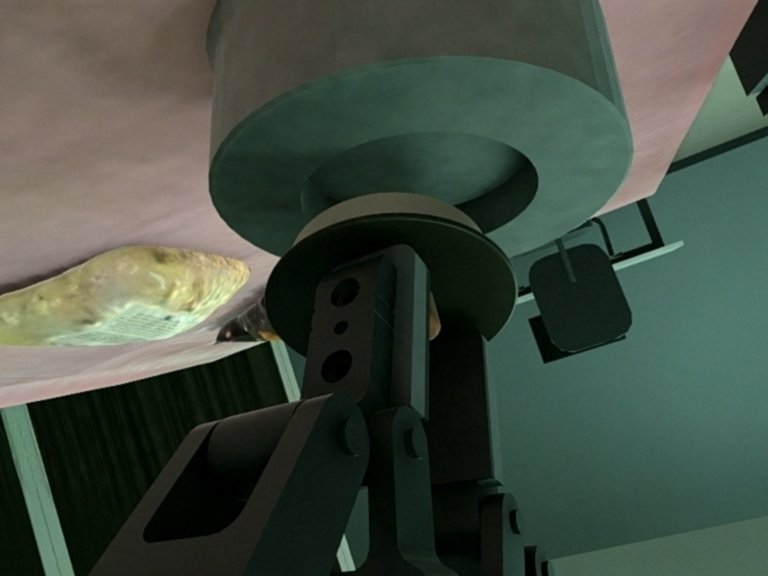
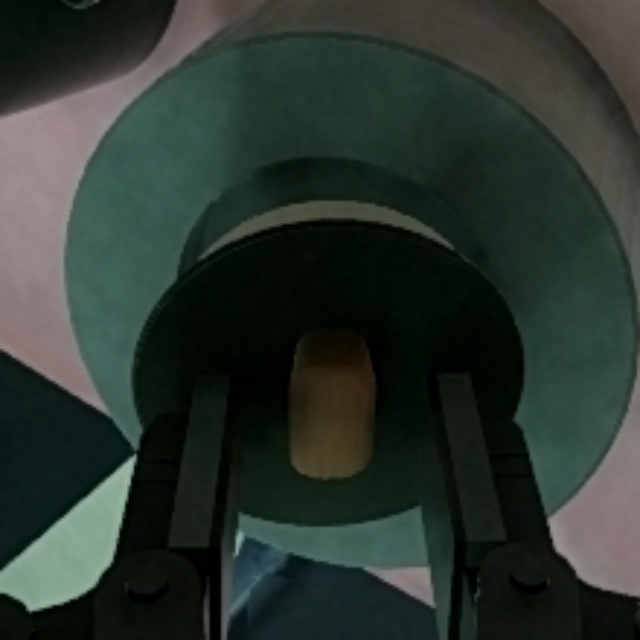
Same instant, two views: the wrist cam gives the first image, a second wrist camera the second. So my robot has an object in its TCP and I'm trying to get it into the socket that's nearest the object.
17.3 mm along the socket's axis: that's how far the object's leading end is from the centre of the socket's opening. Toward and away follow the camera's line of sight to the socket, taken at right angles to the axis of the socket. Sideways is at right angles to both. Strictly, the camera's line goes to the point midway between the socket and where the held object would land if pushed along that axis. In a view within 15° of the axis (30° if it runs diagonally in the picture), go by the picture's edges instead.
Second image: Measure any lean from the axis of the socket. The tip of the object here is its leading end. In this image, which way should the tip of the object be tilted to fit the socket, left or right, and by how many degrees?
Right, 19.1 degrees
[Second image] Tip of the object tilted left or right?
Left
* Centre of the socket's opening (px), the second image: (338, 316)
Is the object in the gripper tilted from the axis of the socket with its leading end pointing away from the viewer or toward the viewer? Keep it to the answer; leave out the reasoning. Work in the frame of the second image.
Toward
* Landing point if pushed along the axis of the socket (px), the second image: (356, 276)
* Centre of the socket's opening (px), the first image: (418, 200)
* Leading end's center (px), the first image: (389, 266)
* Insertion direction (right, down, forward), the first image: [-0.06, -0.93, 0.35]
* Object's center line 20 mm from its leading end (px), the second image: (331, 415)
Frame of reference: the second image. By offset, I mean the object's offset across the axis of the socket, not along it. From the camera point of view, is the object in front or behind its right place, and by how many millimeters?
In front, 9 mm
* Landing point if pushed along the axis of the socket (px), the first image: (385, 205)
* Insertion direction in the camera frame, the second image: [0.21, -0.26, 0.94]
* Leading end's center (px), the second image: (329, 326)
